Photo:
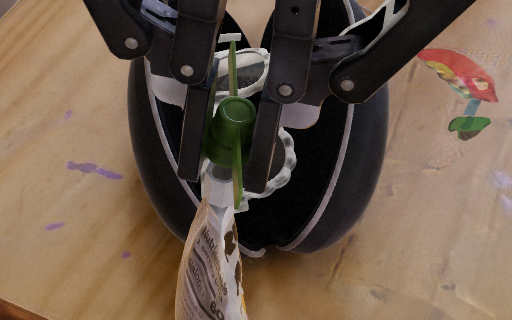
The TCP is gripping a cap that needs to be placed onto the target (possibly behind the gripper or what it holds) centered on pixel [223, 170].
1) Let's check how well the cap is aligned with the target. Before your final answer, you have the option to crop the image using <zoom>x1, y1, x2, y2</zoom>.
<zoom>160, 80, 300, 220</zoom>
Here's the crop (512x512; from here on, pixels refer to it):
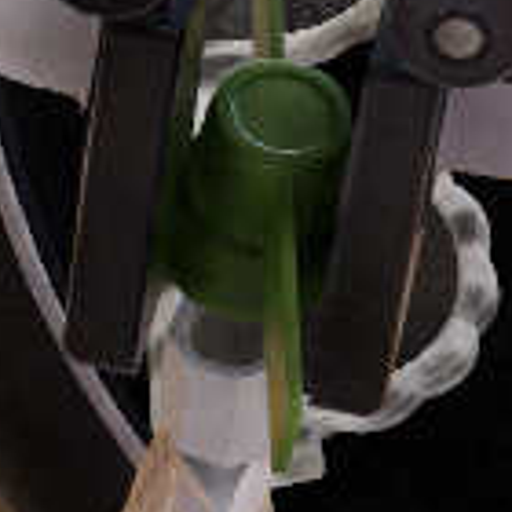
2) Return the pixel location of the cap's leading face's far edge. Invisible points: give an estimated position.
(258, 170)
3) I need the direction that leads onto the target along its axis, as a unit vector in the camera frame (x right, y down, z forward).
[-0.09, 0.70, 0.71]
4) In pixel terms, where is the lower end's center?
(249, 246)
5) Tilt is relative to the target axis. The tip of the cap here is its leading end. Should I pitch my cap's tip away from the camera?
No.
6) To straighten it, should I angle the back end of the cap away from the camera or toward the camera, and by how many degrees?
Away from the camera, 7 degrees
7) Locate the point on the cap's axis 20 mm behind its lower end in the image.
(286, 112)
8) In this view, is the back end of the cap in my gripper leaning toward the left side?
No
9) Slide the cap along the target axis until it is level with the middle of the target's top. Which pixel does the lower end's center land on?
(240, 327)
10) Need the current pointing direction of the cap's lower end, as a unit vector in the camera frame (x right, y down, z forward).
[-0.18, 0.59, 0.79]
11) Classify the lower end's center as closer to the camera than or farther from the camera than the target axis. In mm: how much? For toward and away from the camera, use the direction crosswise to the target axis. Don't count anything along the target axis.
farther, 0.4 mm
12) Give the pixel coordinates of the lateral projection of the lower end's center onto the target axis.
(241, 248)
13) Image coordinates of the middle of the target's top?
(233, 329)
